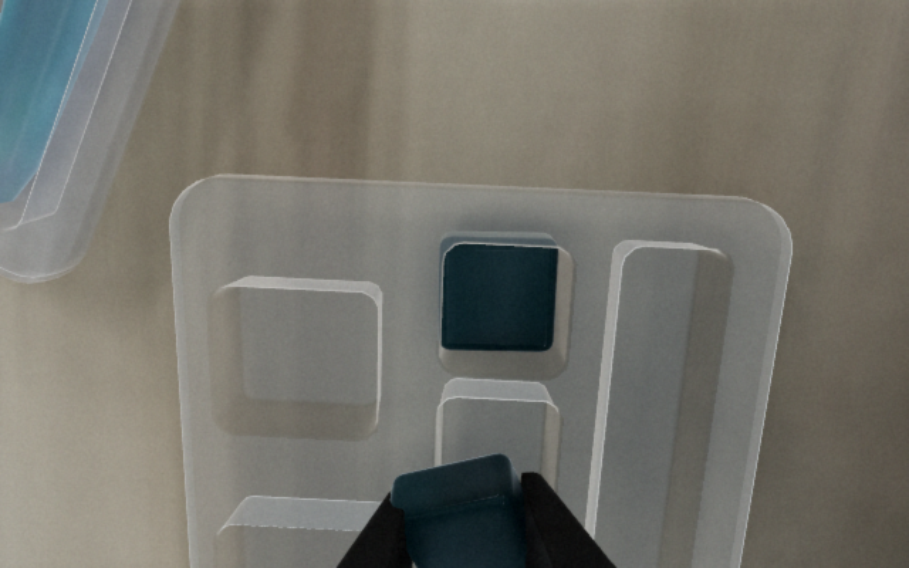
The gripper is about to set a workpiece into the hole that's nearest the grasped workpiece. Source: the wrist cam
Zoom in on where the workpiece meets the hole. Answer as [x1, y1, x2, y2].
[330, 218, 680, 568]
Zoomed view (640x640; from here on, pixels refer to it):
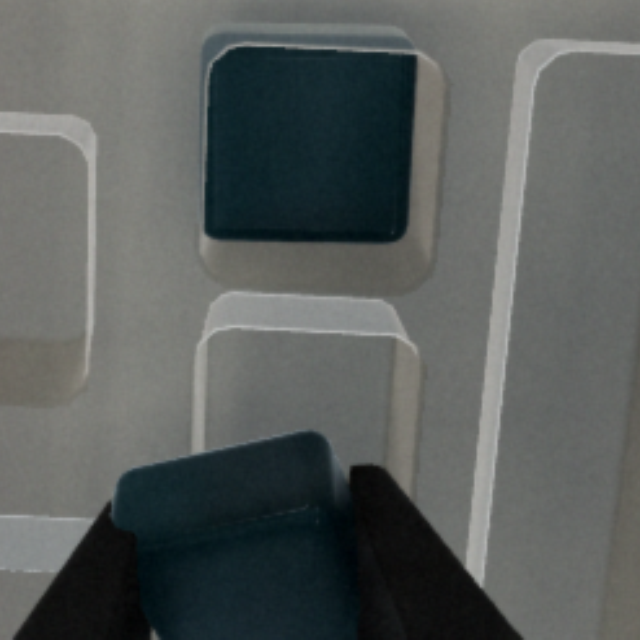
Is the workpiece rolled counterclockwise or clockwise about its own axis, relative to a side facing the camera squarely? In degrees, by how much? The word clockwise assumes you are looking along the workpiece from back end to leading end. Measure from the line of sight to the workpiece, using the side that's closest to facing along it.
counterclockwise, 19°
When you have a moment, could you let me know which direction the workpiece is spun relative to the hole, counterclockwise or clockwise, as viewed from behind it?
Counterclockwise
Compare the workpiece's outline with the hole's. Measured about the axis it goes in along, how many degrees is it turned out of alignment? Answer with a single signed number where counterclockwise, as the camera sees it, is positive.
+21 degrees
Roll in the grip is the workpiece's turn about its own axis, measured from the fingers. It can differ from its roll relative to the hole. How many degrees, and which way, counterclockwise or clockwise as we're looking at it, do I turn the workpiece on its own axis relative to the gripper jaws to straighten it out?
18 degrees clockwise
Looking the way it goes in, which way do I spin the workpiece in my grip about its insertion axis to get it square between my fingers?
Clockwise
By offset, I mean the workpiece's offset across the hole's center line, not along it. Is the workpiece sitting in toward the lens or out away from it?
out
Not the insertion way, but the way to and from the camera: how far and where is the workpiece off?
3 mm too far from the camera
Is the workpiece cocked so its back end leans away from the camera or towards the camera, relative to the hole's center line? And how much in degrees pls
away, 19°
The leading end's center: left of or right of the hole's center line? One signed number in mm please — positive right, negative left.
-5
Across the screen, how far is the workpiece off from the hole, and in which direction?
5 mm to the left
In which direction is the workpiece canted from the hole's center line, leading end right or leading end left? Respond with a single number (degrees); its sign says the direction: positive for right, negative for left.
+2
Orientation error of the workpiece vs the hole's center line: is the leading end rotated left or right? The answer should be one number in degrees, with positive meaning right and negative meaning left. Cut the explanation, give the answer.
+2
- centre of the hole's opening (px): [303, 442]
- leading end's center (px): [251, 511]
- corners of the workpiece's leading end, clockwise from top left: [111, 462], [323, 415], [384, 558], [188, 597]
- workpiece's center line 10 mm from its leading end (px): [250, 606]
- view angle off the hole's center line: 29°
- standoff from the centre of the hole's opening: 6 mm
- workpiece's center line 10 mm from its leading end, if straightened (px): [251, 577]
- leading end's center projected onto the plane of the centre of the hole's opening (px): [251, 476]
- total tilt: 19°
